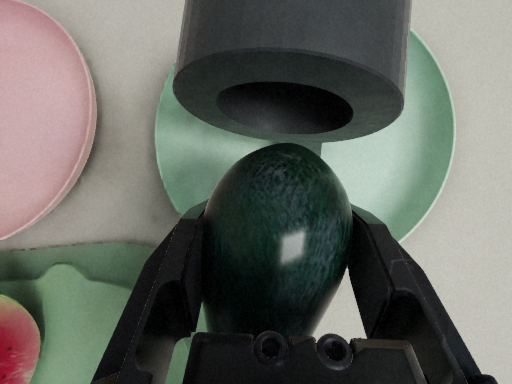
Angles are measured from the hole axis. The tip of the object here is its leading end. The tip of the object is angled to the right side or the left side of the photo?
It is angled to the right side.

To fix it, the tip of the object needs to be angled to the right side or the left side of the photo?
It needs to be angled to the left side.

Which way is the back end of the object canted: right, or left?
It's canted left.

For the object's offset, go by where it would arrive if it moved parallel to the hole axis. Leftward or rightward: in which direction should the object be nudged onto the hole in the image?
Leftward

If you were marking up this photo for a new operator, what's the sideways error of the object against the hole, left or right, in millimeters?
Right, 6 mm

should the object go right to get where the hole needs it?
no

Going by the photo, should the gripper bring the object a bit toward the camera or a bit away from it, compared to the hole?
A bit away from the camera, 6 mm.

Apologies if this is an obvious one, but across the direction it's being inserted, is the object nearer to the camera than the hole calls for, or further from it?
nearer

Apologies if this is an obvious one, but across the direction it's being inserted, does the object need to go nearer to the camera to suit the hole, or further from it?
further
